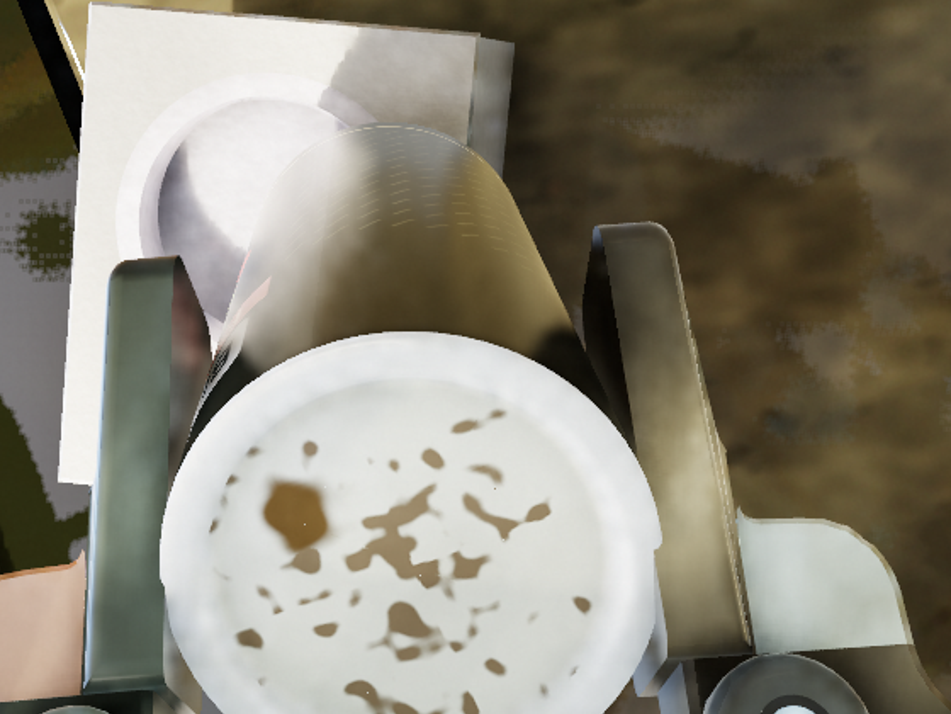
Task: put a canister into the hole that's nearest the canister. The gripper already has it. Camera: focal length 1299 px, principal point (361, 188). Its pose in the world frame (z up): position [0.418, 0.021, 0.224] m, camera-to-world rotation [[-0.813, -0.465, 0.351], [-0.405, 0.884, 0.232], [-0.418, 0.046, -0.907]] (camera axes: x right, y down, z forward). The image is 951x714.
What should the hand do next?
Tilt the canister's back end 4 degrees left and 8 degrees toward the top of the picture, pivoting on its leading end. Move the canister 19.5 mm left and 2.7 mm toward the top of the picture. Then slide it straight in.
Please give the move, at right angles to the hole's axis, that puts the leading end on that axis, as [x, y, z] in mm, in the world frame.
[17.6, 5.7, 6.7]
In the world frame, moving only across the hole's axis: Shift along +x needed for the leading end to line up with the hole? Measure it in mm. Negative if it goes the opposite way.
17.6
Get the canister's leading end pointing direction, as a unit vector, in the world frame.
[0.44, 0.02, -0.90]
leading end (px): (389, 253)
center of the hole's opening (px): (267, 226)
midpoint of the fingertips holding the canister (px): (390, 279)
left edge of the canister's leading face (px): (253, 254)
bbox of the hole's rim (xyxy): [139, 97, 396, 353]
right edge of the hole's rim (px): (397, 227)
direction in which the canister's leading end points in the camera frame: [0.01, -0.23, 0.97]
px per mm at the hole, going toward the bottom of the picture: 6.4
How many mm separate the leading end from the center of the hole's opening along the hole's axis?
Hard to tell from nearly end-on: roughly 0 to 20 mm. A look from the side would settle it.
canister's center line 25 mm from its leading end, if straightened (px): (377, 279)
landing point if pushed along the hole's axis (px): (392, 245)
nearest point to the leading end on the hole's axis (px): (257, 233)
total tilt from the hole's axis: 9 degrees
